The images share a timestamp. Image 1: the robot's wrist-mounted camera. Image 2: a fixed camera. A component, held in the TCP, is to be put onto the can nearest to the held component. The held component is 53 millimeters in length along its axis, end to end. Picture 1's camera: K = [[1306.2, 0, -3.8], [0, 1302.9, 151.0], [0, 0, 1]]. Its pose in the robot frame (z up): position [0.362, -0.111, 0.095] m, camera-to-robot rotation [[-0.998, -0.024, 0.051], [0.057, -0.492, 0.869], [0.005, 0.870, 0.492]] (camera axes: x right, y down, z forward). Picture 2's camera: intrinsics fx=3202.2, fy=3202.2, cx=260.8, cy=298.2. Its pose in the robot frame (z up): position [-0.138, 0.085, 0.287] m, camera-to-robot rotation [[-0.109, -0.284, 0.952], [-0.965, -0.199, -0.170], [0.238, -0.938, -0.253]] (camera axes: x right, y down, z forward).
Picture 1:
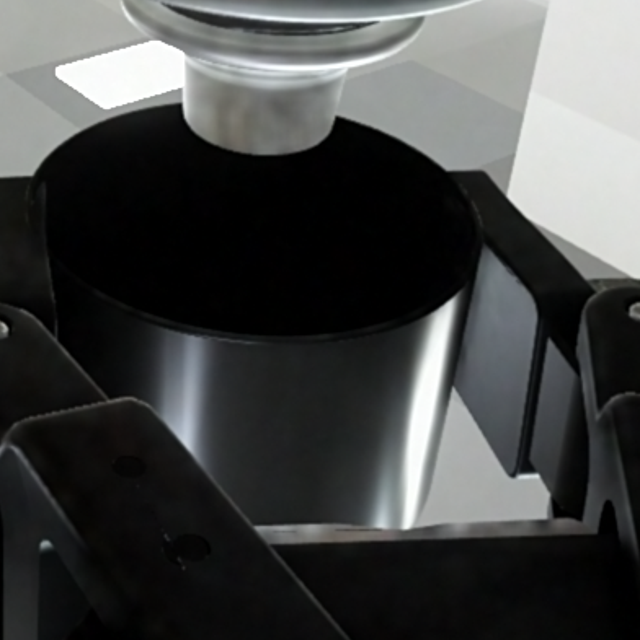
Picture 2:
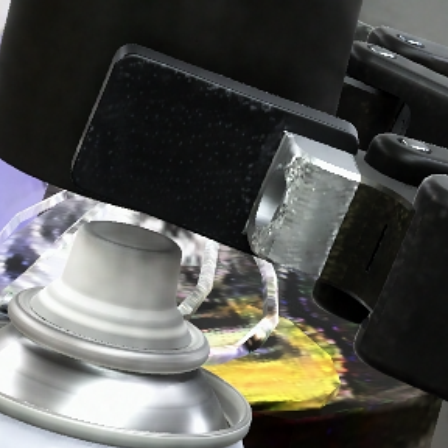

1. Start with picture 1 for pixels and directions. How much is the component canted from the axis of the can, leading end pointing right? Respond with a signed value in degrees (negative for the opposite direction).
-1
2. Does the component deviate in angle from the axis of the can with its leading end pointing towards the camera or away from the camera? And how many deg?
0 degrees
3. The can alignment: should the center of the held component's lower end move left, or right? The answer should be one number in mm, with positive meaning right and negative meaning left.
0.1
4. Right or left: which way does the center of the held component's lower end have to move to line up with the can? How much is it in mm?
0.1 mm right
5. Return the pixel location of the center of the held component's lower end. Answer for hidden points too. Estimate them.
[248, 202]
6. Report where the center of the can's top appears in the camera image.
[257, 122]
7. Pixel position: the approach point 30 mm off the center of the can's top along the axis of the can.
[235, 333]
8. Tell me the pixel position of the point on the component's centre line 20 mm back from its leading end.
[236, 336]
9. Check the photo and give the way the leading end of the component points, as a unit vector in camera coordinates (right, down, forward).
[-0.02, -0.87, -0.50]
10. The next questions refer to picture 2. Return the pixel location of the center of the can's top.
[131, 236]
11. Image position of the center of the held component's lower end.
[147, 170]
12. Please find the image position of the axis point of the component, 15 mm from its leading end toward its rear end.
[168, 77]
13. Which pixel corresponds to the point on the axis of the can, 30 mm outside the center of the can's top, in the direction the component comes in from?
[176, 50]
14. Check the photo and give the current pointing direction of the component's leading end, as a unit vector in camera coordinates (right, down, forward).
[-0.23, 0.94, 0.27]
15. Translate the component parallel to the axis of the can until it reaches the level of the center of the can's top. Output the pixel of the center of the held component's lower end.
[131, 235]
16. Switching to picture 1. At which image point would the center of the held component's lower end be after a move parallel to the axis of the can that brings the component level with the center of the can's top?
[257, 122]
